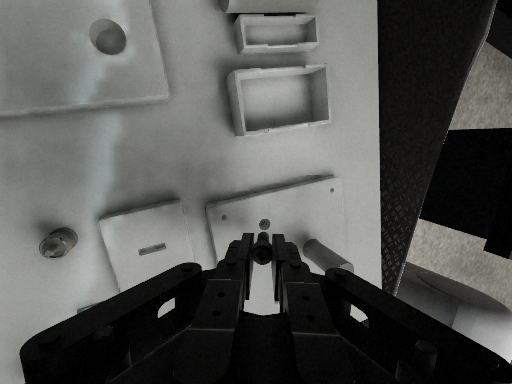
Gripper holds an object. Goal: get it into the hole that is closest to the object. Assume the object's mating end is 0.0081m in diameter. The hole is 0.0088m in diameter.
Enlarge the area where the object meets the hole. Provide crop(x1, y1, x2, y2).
crop(210, 180, 310, 280)
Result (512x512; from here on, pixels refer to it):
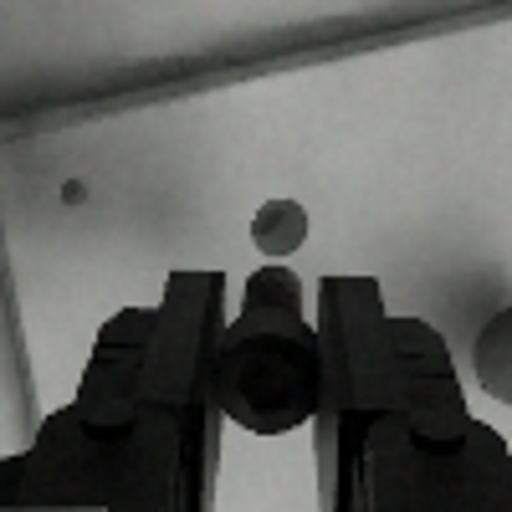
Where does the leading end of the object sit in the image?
[273, 292]
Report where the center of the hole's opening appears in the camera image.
[279, 227]
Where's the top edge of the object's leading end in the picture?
[273, 263]
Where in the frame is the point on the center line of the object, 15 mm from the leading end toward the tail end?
[271, 337]
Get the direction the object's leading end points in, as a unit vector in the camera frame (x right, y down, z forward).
[0.05, -0.20, 0.98]
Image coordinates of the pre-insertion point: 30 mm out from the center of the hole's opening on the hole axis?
[367, 303]
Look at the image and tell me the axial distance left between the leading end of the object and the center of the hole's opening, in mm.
13
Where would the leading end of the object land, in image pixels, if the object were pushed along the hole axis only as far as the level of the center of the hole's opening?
[241, 260]
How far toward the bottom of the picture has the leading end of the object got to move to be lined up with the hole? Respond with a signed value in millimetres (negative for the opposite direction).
-4
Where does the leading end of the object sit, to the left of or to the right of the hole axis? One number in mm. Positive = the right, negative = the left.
-6
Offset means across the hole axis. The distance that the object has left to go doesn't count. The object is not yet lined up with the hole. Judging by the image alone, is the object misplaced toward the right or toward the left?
Toward the left
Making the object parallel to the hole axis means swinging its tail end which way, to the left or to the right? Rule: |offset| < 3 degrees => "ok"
Right
